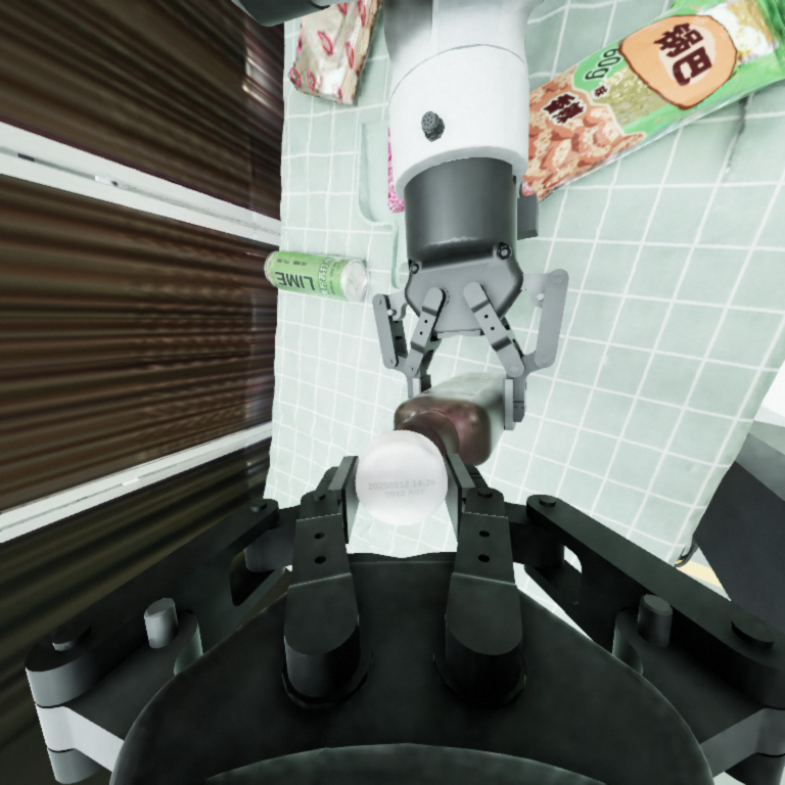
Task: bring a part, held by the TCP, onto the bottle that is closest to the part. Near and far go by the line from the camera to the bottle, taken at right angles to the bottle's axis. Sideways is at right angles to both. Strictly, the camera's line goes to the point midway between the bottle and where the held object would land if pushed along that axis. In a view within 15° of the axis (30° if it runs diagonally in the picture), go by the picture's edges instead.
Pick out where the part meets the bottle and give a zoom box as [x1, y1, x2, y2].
[320, 370, 480, 530]
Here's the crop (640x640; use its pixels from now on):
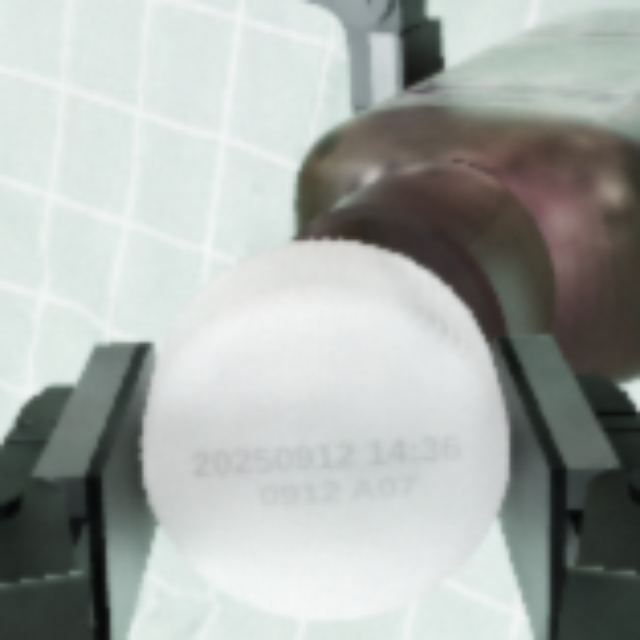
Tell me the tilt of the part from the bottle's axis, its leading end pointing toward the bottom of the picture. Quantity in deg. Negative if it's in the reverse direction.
-21
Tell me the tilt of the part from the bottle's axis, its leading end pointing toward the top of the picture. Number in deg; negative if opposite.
21
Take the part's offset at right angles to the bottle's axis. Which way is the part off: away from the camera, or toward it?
away
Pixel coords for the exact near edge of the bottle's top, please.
[469, 252]
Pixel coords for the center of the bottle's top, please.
[382, 331]
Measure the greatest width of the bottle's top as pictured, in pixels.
269
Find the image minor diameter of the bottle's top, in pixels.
220
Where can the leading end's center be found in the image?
[324, 398]
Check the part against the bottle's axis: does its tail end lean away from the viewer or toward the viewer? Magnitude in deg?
17° toward
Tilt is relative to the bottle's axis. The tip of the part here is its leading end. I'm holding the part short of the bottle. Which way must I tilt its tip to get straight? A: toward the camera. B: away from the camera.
A
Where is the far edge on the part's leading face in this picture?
[219, 515]
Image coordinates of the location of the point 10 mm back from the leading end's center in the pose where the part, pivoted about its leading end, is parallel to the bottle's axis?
[284, 433]
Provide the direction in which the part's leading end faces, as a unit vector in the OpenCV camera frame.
[0.02, -0.26, 0.97]
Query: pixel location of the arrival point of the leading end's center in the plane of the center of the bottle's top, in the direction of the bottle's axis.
[377, 349]
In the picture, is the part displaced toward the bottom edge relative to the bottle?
Yes
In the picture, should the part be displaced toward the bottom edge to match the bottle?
No
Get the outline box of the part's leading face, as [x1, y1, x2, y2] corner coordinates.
[152, 237, 496, 547]
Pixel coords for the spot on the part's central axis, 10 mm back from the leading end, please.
[324, 441]
